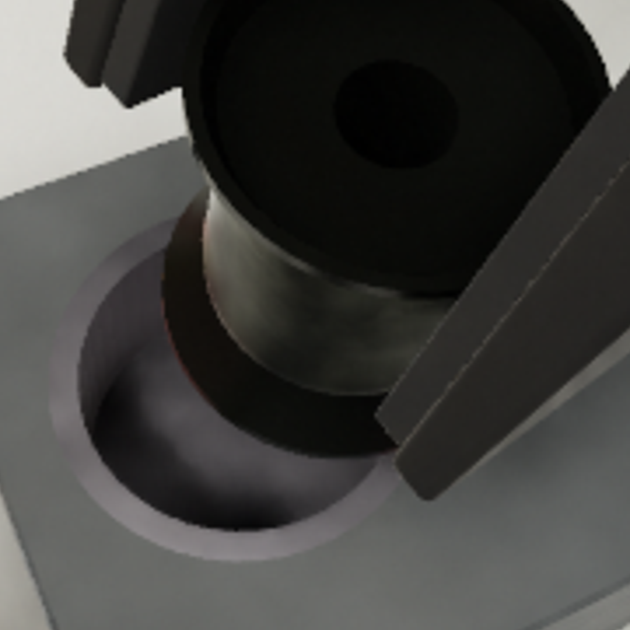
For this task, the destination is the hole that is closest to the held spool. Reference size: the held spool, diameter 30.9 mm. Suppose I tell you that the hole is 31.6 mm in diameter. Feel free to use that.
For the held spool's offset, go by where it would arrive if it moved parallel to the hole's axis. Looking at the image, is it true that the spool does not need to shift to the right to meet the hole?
Yes
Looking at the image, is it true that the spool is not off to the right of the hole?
No
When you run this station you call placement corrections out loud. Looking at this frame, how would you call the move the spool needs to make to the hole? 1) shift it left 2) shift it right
1
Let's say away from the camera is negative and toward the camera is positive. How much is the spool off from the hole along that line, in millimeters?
-2 mm
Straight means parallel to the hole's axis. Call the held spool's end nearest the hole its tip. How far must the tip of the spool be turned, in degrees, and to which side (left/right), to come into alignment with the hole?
4 degrees, right
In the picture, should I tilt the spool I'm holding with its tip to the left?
No
